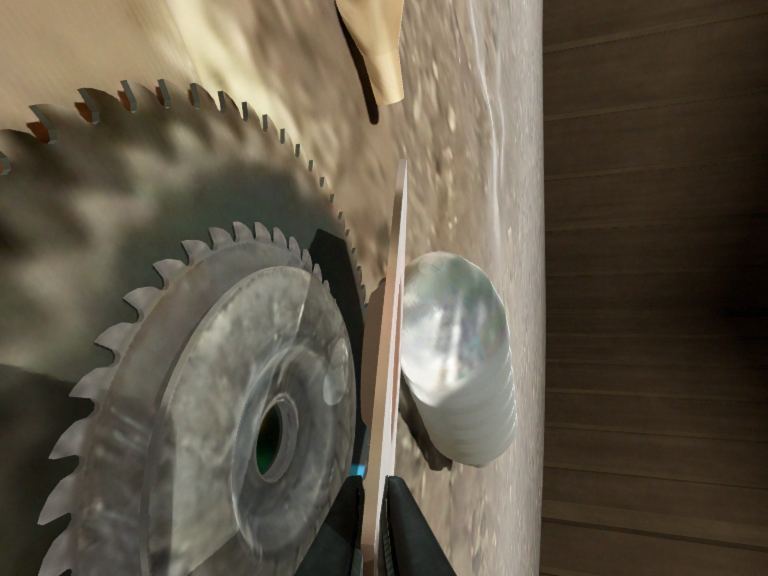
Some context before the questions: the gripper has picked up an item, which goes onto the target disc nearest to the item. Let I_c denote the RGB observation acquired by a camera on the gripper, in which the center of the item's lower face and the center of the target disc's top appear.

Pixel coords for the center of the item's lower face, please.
[368, 355]
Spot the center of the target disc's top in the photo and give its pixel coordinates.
[293, 431]
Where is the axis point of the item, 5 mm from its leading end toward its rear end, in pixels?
[385, 356]
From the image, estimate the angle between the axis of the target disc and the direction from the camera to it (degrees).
61 deg
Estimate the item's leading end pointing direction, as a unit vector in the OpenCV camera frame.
[-1.00, -0.05, 0.07]
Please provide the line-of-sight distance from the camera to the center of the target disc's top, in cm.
12.2 cm
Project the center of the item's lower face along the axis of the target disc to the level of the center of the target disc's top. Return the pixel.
[329, 354]
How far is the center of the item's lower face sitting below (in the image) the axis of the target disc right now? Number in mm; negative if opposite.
-21.7
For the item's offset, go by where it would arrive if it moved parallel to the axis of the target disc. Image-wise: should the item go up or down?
Down
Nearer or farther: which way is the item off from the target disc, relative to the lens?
Farther
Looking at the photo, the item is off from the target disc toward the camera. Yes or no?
No
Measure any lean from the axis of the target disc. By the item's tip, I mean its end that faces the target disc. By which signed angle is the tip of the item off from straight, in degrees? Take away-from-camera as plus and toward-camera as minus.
-15°
